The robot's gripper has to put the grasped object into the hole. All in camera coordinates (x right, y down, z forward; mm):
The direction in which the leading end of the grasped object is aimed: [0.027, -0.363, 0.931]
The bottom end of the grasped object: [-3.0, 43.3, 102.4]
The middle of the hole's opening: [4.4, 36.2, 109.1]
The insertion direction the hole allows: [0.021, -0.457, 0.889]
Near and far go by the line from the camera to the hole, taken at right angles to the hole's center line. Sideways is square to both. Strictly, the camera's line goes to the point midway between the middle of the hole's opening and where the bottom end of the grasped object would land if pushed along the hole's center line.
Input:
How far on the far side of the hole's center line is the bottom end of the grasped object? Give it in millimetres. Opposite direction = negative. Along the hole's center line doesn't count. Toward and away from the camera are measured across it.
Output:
3.3

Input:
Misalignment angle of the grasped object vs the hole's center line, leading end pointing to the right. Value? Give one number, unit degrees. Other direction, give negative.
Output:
0

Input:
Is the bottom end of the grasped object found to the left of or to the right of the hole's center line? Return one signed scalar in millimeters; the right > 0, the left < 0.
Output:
-7.2

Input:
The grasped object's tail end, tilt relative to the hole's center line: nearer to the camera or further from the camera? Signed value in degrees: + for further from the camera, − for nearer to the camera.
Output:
-6
